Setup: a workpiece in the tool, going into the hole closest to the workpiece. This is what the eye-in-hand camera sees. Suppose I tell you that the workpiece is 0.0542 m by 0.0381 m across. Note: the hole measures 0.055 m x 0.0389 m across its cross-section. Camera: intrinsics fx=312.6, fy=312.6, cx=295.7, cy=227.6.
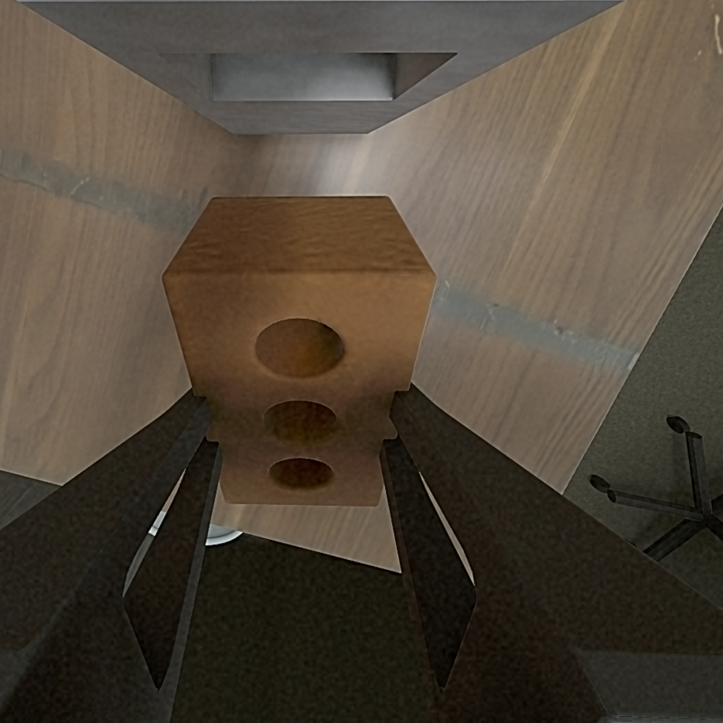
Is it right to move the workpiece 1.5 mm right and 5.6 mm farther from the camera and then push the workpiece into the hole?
Not yet. Swing the workpiece's back end 19° closer to the camera, pivoting on its leading end. Then make that move, and slide it straight in.
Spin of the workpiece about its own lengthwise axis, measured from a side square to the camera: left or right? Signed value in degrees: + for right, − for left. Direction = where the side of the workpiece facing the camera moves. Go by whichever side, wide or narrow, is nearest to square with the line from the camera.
-1
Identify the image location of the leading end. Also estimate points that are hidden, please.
x=298, y=226
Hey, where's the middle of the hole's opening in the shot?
x=305, y=82
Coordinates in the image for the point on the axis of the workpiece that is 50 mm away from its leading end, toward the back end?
x=300, y=361
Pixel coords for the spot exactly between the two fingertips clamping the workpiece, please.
x=300, y=369
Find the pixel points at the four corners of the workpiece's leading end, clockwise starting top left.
x=209, y=195, x=391, y=194, x=440, y=274, x=157, y=273
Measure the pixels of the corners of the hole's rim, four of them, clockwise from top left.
x=156, y=53, x=460, y=52, x=393, y=100, x=212, y=101
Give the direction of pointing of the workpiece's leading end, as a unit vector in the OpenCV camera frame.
[-0.02, -0.87, -0.49]
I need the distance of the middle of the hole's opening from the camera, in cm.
8.4 cm
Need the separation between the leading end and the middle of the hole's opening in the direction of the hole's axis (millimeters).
34.3 mm
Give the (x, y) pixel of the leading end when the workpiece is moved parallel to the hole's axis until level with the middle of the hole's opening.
x=298, y=75
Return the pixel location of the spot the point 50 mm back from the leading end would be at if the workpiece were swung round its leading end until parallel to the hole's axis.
x=299, y=406
